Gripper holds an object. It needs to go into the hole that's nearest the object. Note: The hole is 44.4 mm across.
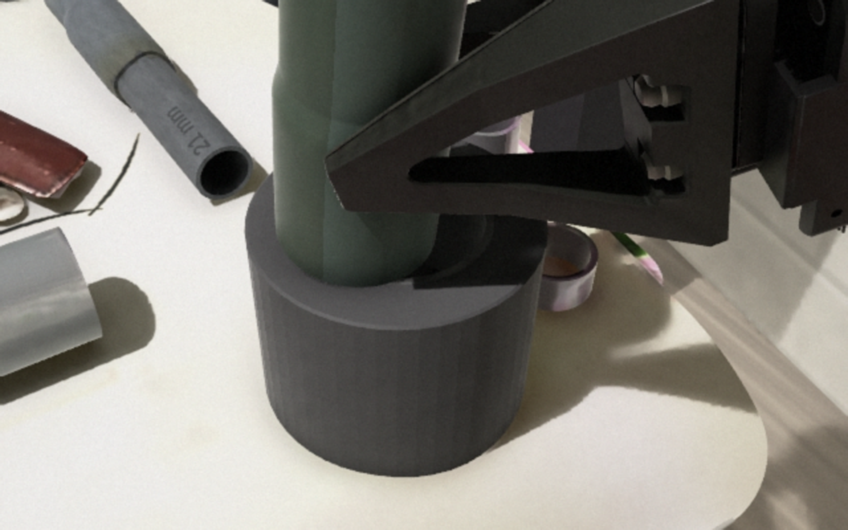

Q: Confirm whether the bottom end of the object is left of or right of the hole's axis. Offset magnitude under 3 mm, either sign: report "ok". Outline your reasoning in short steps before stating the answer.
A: Bottom at [356, 225], hole at [397, 217]
Gap along the axis ≈ 2.7 mm
Pushed straight in, it lands at [356, 233]
Its miss has a component of 40.6 px left
Scale that way ≈ 4.06 px/mm
Offset = 40.6 / 4.06 = 10.0 mm
Final answer: Left

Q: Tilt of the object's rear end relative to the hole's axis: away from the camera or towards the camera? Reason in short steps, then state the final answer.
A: Bottom at [356, 225]
50 mm back along its center line: [367, 63]
If it were straight, that would be at [350, 43]
The difference has a component of 17.2 px towards the camera
At about 2.6 px/mm, that's 17.2 / 2.6 = 6.6 mm
Its rear end leans asin(6.6 / 50) = 8° that way, so its bottom points away from the camera
Final answer: Towards

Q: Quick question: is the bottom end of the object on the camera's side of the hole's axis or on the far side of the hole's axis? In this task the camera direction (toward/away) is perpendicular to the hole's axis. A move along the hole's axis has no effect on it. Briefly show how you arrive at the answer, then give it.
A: Bottom at [356, 225], hole at [397, 217]
Gap along the axis ≈ 2.7 mm
Pushed straight in, it lands at [356, 233]
Its miss has a component of 16.6 px towards the camera
Scale that way ≈ 2.67 px/mm
Offset = 16.6 / 2.67 = 6.2 mm
Final answer: Camera's side

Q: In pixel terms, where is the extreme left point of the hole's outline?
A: [307, 217]

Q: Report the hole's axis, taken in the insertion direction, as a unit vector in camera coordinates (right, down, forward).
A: [-0.03, 0.72, 0.69]

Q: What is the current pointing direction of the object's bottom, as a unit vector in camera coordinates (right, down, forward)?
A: [-0.10, 0.63, 0.77]

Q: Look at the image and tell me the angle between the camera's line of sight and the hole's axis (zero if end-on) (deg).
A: 49°

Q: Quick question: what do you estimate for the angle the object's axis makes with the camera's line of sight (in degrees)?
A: 41°

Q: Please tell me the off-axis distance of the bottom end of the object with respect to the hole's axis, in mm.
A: 11.8 mm

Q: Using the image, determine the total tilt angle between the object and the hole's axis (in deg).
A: 9°
